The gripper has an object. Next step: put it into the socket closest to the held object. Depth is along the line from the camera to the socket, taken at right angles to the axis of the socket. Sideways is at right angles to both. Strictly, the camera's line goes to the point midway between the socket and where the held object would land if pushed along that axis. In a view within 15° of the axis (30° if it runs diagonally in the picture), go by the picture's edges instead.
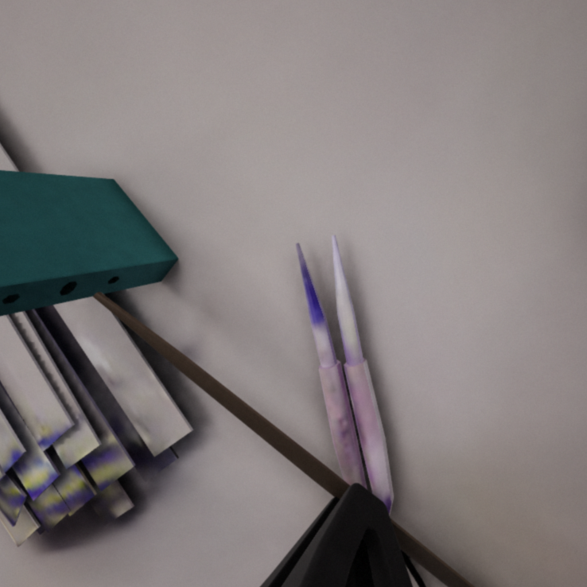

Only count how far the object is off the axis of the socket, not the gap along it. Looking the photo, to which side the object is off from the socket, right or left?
Right
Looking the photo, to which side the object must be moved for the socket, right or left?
Left
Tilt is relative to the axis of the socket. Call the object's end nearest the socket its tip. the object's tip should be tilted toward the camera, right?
no
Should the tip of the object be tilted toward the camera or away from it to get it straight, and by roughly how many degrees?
Away from the camera, 3°
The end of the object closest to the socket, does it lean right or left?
It leans left.
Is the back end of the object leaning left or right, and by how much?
Right, 12°
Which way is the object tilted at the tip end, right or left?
Left
